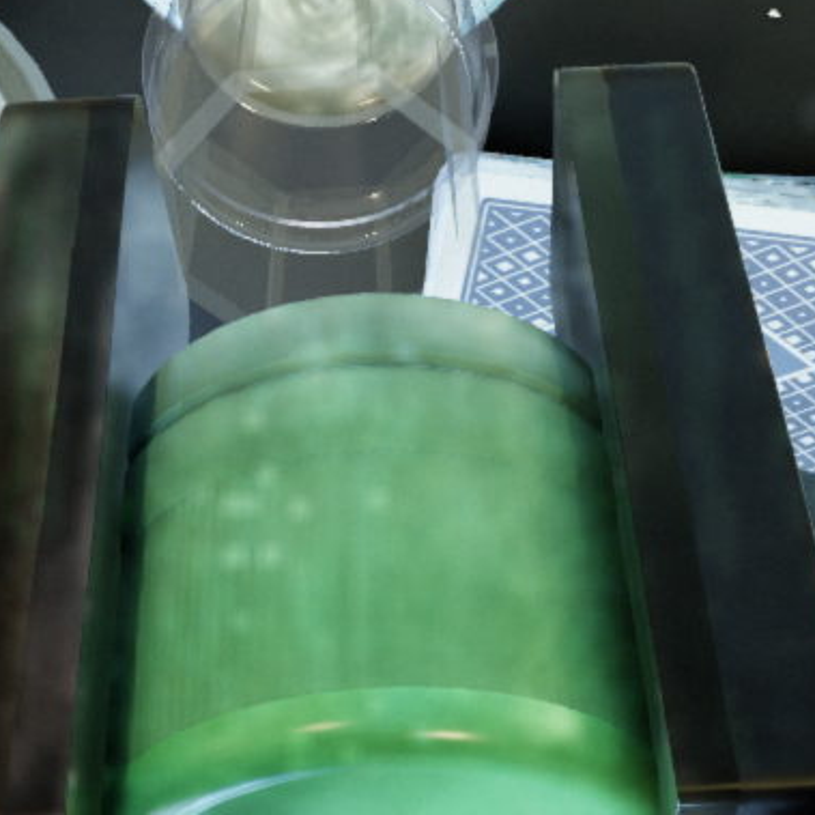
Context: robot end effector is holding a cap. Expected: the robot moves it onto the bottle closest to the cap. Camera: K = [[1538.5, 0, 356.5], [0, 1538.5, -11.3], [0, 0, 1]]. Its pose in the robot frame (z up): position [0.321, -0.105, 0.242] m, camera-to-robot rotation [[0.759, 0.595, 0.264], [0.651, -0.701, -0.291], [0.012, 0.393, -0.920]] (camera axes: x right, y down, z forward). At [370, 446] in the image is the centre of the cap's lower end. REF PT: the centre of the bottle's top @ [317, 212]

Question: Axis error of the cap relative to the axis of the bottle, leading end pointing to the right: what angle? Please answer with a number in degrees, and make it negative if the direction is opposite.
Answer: -1
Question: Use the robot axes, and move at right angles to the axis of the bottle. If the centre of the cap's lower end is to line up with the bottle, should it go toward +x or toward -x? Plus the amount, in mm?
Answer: -x, 6 mm
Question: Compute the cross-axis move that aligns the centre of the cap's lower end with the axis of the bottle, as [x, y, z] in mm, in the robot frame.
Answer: [-5.5, 2.0, 0.0]
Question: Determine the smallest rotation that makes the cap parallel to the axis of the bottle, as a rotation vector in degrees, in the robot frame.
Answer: [-12, -12, 0]
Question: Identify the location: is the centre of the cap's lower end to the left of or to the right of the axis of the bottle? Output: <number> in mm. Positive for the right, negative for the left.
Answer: +3
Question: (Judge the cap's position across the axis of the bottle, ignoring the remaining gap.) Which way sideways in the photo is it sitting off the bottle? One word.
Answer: right
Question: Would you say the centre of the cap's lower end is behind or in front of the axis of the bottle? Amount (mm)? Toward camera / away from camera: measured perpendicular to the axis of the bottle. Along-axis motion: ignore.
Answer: Behind, 5 mm
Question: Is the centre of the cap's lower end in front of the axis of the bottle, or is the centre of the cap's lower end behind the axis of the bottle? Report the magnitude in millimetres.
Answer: Behind, 5 mm
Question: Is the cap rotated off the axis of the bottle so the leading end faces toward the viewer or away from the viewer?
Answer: Toward
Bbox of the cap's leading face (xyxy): [122, 288, 616, 574]
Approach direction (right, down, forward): [-0.01, -0.39, 0.92]
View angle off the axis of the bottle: 31°
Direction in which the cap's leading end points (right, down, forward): [-0.03, -0.64, 0.77]
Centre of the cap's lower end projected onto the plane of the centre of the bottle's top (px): [365, 285]
